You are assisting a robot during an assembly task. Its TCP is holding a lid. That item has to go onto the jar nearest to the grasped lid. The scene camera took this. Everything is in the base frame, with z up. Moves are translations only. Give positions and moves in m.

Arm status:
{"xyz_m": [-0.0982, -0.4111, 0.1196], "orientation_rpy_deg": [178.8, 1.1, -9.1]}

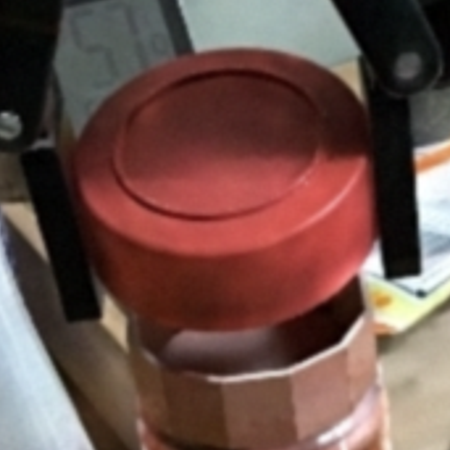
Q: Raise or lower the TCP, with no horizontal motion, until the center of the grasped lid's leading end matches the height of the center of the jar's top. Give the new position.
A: [-0.0982, -0.4111, 0.1008]
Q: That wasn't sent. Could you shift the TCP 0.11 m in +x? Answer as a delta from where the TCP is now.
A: [0.1100, 0.0000, 0.0000]
